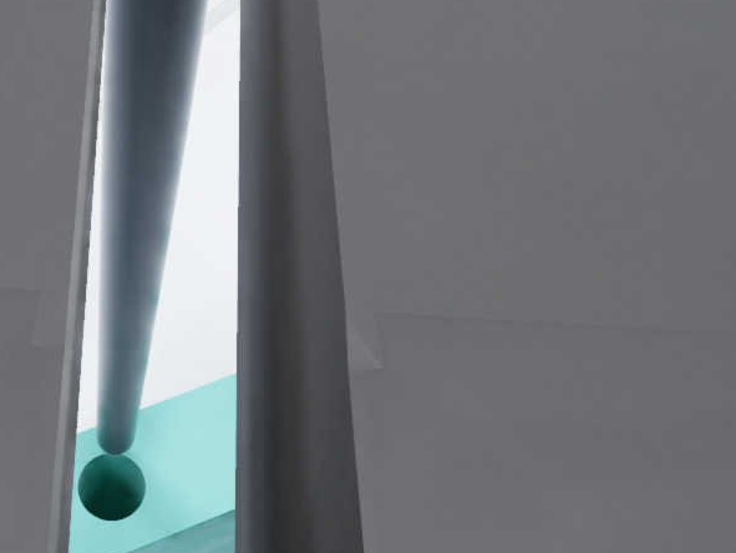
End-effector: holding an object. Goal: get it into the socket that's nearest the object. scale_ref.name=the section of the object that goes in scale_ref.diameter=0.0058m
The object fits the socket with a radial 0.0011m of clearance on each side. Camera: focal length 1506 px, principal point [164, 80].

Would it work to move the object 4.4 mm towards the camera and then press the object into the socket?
No. Swing the object's back end 5.1° towards the camera, pivoting on its bottom. Then make that move, and slide it straight in.
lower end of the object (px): [114, 443]
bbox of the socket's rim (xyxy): [77, 453, 145, 520]
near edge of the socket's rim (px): [107, 520]
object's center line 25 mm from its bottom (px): [123, 351]
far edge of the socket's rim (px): [116, 453]
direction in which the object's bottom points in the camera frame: [-0.06, 0.58, 0.81]
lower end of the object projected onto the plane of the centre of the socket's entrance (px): [113, 450]
